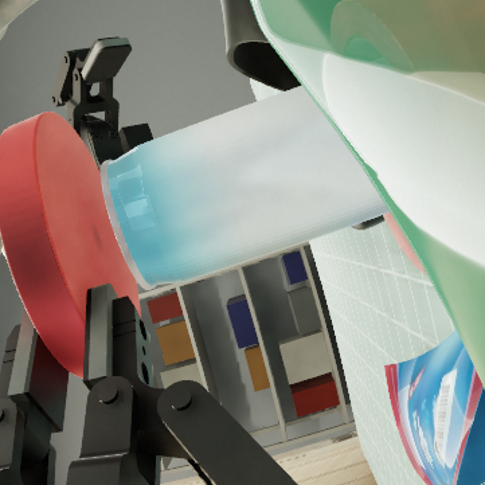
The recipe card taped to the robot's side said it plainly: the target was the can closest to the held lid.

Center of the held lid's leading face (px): [97, 237]
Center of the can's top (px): [127, 225]
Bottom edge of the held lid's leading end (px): [136, 362]
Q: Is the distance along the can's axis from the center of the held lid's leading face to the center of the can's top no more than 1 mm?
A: No
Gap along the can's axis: 10.9 mm
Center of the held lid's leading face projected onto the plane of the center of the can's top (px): [125, 227]
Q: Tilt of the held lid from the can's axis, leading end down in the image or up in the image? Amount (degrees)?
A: 1° down
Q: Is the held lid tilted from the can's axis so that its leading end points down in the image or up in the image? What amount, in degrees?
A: 1° down
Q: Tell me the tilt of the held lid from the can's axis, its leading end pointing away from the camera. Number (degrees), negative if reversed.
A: 0
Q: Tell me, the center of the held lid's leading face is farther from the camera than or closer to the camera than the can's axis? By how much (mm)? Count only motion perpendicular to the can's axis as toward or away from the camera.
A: Hard to tell from this view: probably between 12.0 mm closer and 2.0 mm closer. I'd look again from closer, or from another side.
